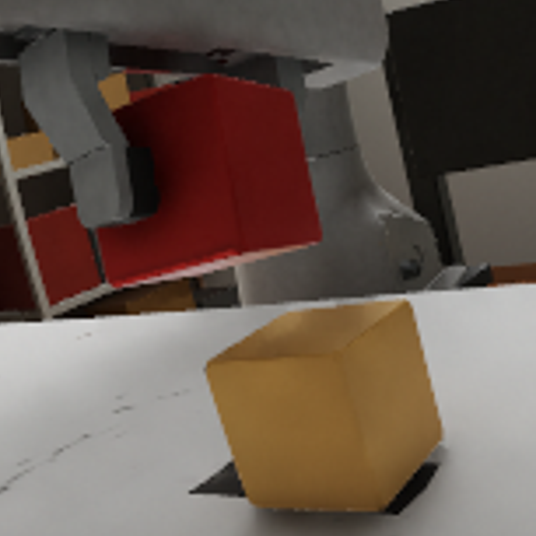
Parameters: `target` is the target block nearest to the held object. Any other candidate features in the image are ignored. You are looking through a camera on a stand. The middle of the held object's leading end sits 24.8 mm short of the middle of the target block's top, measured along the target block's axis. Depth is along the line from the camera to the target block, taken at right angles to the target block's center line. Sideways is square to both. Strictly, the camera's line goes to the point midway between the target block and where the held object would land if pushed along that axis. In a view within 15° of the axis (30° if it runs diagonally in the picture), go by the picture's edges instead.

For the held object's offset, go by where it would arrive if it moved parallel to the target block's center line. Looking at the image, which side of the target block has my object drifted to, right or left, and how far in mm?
Left, 20.0 mm

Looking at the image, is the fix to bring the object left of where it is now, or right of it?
The fix is to bring it right.

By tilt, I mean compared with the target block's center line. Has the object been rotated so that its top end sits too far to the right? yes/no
yes

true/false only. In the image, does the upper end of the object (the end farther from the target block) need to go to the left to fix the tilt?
true

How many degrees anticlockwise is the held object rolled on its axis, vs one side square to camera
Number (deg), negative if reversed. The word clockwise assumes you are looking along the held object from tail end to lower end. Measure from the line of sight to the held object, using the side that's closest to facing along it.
-33

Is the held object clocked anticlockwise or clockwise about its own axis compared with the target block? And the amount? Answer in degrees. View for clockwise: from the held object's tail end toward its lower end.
7° anticlockwise

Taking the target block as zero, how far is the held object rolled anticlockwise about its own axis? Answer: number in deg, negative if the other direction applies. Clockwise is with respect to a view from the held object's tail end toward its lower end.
7

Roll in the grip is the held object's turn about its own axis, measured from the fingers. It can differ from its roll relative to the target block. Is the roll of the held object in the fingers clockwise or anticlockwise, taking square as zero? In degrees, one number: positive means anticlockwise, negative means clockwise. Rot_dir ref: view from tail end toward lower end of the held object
10

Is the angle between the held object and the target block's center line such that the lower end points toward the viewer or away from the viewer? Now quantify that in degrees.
11° toward

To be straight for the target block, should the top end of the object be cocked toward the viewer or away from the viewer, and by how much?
Toward the viewer, 11°

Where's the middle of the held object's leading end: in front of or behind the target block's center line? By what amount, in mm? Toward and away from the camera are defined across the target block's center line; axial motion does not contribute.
Can't tell exactly from this view: probably between 11.0 mm in front and 7.0 mm behind. A closer look or another angle would help.

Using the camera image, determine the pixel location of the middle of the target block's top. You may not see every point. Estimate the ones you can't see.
(308, 329)

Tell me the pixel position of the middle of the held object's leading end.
(219, 265)

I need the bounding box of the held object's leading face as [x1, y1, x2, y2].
[106, 242, 326, 290]

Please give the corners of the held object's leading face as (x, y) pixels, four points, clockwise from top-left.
(106, 290), (244, 253), (326, 242), (199, 274)

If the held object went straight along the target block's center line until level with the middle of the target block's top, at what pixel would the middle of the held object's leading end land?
(242, 348)

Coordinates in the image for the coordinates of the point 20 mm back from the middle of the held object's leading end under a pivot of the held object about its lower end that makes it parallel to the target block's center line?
(201, 196)
